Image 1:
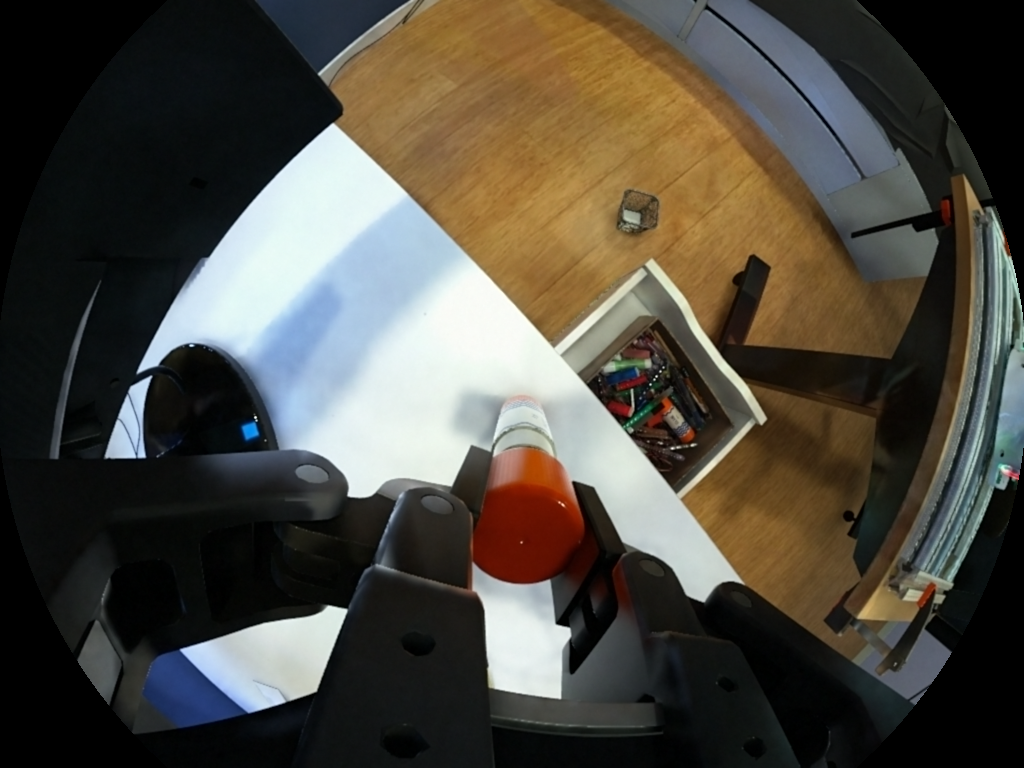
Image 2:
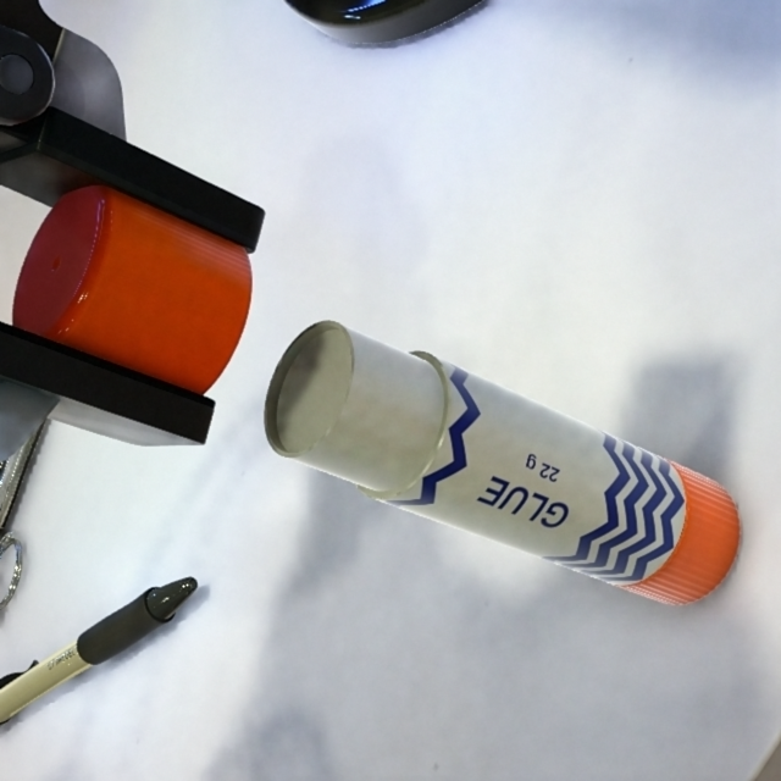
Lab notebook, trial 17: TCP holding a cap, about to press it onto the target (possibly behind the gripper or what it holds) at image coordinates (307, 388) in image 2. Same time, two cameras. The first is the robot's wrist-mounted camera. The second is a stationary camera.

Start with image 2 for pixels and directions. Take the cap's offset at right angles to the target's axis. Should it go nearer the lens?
No

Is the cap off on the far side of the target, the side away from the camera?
No

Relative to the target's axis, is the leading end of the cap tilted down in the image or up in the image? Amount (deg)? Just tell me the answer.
0°

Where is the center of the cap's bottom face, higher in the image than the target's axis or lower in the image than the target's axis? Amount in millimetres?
3.0 mm higher
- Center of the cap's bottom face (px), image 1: [523, 493]
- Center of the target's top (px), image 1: [524, 476]
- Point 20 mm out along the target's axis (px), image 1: [524, 501]
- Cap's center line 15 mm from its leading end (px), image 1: [523, 519]
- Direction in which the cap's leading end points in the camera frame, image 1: [0.02, -0.13, 0.99]
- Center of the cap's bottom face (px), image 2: [200, 324]
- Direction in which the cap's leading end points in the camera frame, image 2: [0.75, 0.32, 0.58]
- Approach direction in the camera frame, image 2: [0.75, 0.31, 0.58]
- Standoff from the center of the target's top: 24.1 mm
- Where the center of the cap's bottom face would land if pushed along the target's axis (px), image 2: [324, 375]
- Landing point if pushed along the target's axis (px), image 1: [522, 464]

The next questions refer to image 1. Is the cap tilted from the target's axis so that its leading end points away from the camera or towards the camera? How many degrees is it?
0°
